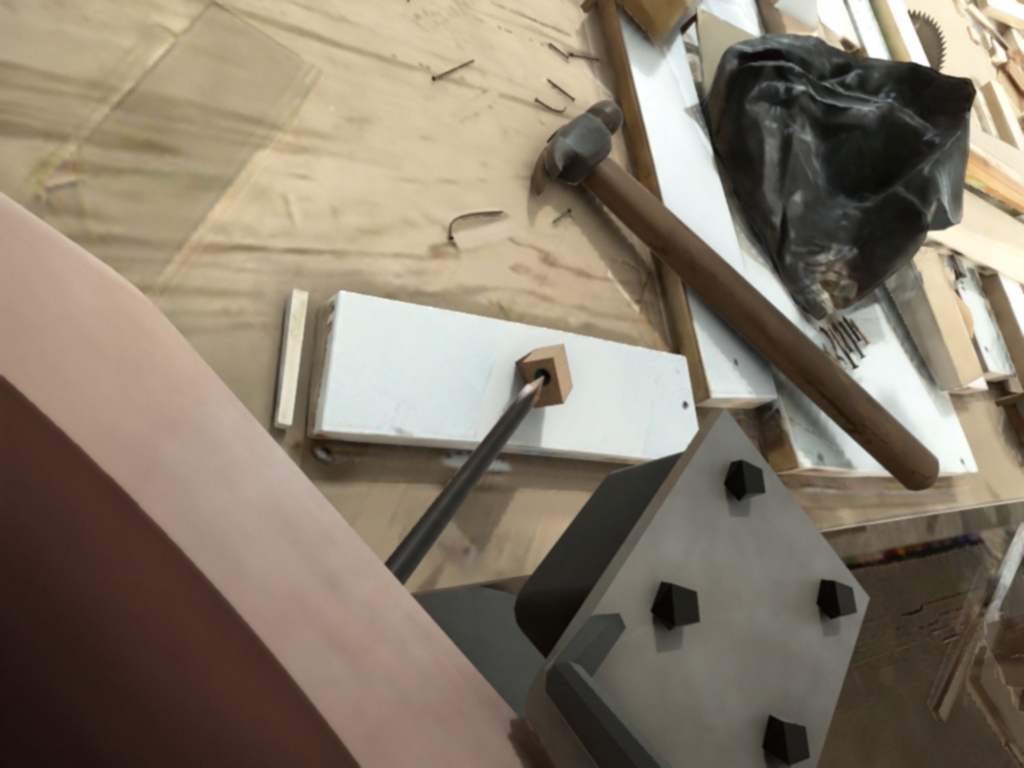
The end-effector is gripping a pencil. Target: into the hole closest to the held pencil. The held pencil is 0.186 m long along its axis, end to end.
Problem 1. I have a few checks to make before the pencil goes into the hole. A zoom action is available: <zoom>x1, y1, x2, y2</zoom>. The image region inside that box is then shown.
<zoom>500, 320, 600, 420</zoom>
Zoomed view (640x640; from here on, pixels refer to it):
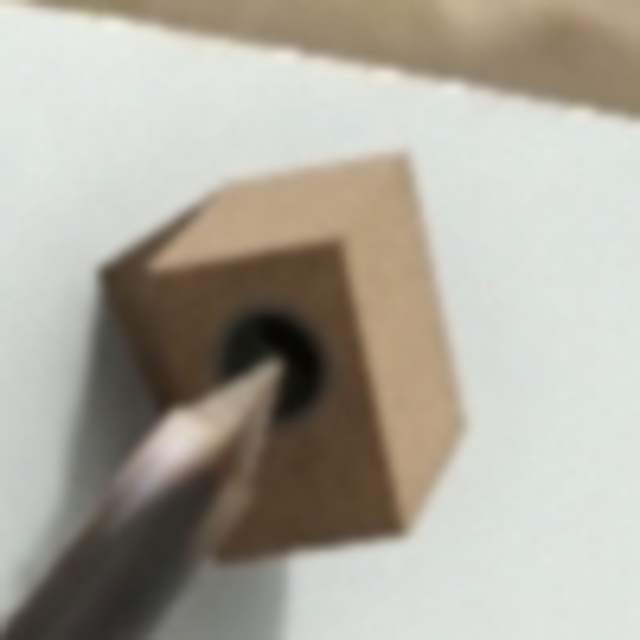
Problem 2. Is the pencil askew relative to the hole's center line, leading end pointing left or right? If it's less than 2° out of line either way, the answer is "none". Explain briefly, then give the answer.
Leading end at (276, 366)
30 mm back along its center line: (109, 584)
If it were straight, that would be at (176, 501)
The difference has a component of 69.8 px left
At about 17.36 px/mm, that's 69.8 / 17.36 = 4.0 mm
Its tail end leans asin(4.0 / 30) = 8° that way, so its leading end points right
Answer: right
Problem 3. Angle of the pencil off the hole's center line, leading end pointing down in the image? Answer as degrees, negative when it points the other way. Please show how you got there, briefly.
Leading end at (276, 366)
30 mm back along its center line: (109, 584)
If it were straight, that would be at (176, 501)
The difference has a component of 91.7 px down in the image
At about 16.93 px/mm, that's 91.7 / 16.93 = 5.4 mm
Its tail end leans asin(5.4 / 30) = 10° that way, so its leading end points up in the image
Answer: -10
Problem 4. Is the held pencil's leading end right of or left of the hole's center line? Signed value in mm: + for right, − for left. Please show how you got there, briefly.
Leading end at (276, 366), hole at (271, 365)
Gap along the axis ≈ 8.9 mm
Pushed straight in, it lands at (301, 332)
Its miss has a component of 29.4 px right
Scale that way ≈ 15.14 px/mm
Offset = 29.4 / 15.14 = 1.9 mm
Answer: 1.9
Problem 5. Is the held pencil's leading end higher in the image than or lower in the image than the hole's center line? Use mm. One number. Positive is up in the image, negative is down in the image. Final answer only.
2.4
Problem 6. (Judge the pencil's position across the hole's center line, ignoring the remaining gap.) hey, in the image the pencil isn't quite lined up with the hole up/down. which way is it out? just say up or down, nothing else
up
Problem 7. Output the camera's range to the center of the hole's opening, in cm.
26.4 cm
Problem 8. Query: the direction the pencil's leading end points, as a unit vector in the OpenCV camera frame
[0.36, -0.42, 0.83]
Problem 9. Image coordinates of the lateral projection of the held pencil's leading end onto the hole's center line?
(245, 401)
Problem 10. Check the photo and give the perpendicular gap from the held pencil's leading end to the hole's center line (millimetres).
3.1
